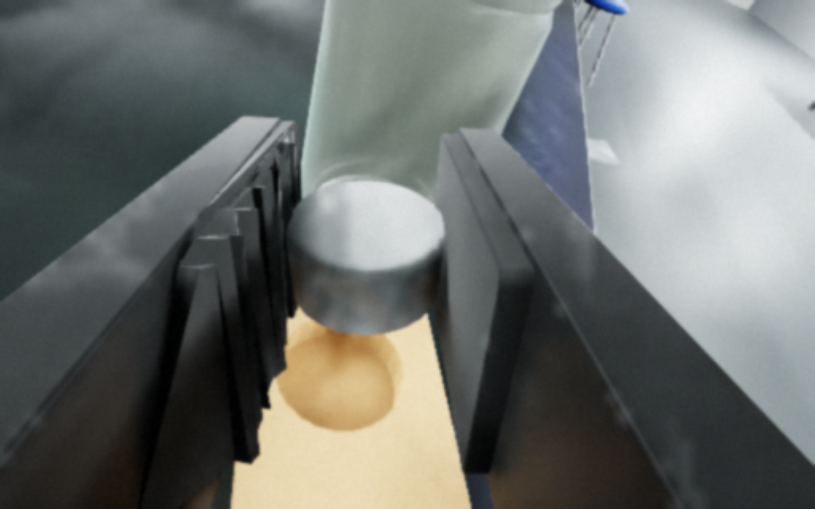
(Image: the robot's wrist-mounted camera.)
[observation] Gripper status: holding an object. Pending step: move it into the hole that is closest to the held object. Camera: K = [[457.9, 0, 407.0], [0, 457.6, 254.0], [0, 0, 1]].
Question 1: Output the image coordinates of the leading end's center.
(366, 284)
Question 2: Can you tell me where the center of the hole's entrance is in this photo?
(341, 367)
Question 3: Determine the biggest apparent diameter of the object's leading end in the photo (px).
145 px
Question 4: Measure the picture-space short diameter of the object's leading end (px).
98 px
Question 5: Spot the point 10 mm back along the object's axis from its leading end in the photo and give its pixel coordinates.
(367, 238)
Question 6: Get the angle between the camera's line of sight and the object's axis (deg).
47.9°
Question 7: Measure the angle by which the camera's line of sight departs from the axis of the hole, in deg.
32.3°
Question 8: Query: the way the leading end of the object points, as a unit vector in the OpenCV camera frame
[-0.07, 0.78, 0.62]
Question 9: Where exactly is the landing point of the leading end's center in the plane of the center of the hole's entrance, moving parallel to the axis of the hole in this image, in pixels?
(332, 383)
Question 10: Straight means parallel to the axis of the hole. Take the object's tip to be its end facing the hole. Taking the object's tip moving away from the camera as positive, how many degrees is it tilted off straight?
-3.7°
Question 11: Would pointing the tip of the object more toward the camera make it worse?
Yes
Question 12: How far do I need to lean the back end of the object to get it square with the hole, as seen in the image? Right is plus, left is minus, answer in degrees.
13.0°
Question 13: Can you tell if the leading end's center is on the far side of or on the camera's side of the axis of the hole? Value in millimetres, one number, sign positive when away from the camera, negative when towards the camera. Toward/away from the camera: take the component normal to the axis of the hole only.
-4.6
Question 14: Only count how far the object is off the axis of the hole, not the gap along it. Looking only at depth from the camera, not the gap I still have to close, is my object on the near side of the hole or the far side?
It's on the near side.
